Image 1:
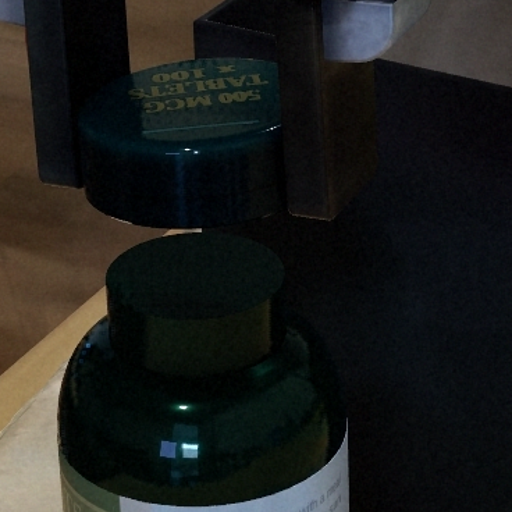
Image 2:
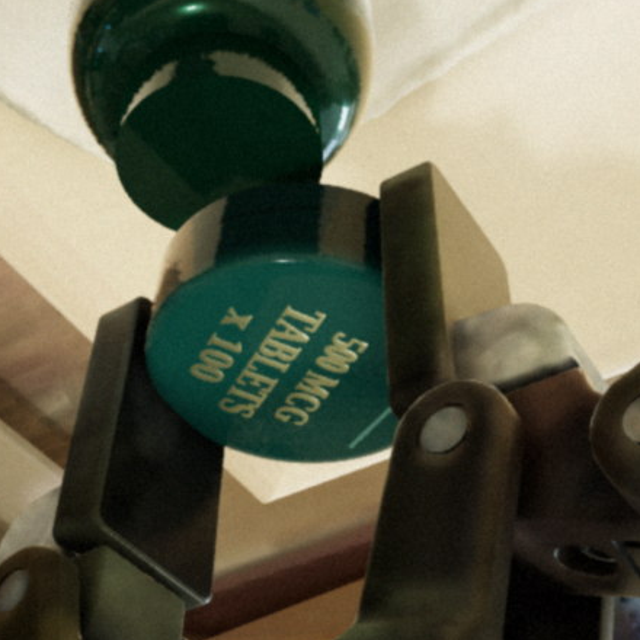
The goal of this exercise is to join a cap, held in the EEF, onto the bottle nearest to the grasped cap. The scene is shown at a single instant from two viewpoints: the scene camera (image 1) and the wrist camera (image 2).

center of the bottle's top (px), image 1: (195, 274)
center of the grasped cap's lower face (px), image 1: (207, 180)
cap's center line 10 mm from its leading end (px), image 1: (201, 122)
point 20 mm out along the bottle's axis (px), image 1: (190, 169)
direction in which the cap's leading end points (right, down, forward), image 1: [0.09, 0.91, 0.39]
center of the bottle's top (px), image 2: (220, 163)
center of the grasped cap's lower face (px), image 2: (307, 295)
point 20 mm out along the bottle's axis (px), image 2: (217, 255)
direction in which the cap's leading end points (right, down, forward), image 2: [0.03, -0.71, 0.71]
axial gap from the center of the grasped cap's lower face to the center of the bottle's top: 24 mm
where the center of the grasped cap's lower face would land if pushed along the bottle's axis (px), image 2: (301, 182)
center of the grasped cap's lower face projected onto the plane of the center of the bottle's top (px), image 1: (212, 310)
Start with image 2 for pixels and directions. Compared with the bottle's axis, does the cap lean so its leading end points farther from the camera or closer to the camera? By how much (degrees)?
0°
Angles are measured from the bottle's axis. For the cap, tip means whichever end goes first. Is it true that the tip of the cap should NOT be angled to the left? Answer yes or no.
no
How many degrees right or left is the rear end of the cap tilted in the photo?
5° left.
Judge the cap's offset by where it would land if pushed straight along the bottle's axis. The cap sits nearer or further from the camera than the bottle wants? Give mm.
Further, 4 mm.
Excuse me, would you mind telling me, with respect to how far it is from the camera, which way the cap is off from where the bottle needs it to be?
Too far from the camera
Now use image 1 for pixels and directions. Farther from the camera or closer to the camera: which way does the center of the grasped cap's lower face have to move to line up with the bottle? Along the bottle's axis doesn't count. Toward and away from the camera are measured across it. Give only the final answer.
farther
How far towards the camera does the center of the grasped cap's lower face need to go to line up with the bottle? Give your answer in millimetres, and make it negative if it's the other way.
-12
